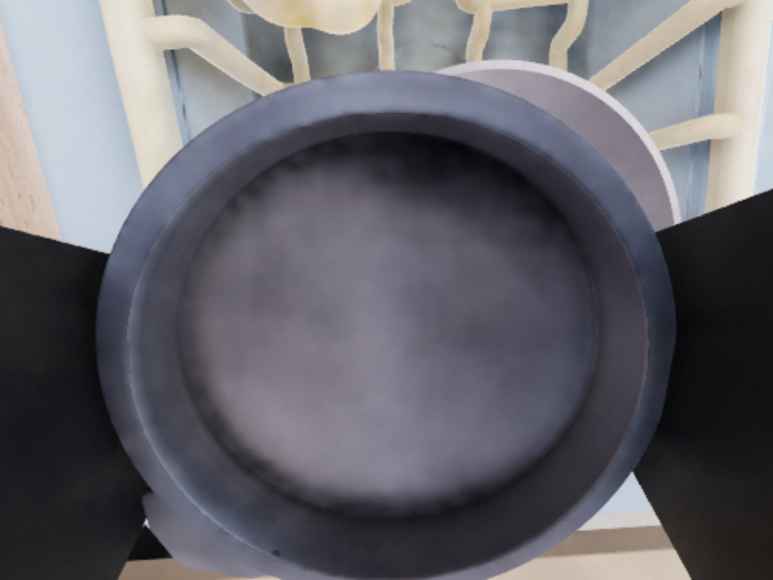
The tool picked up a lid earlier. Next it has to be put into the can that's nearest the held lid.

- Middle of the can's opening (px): (492, 276)
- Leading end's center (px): (393, 354)
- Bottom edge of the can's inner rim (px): (484, 442)
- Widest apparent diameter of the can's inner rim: 381 px
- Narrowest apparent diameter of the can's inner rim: 358 px
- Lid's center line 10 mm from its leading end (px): (394, 388)
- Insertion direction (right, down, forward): [-0.05, -0.27, 0.96]
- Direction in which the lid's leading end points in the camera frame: [-0.04, -0.36, 0.93]
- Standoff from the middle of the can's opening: 10.4 mm
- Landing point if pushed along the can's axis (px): (392, 333)

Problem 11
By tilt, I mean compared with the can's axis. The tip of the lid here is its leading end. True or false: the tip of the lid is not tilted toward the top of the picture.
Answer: False

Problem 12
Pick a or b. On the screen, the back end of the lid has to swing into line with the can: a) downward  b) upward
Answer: b

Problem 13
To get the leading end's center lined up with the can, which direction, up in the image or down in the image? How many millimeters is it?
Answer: 9.4 mm up

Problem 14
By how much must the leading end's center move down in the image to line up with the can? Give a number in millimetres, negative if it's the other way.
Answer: -9.4

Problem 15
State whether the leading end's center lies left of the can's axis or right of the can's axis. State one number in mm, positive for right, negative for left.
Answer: -16.3
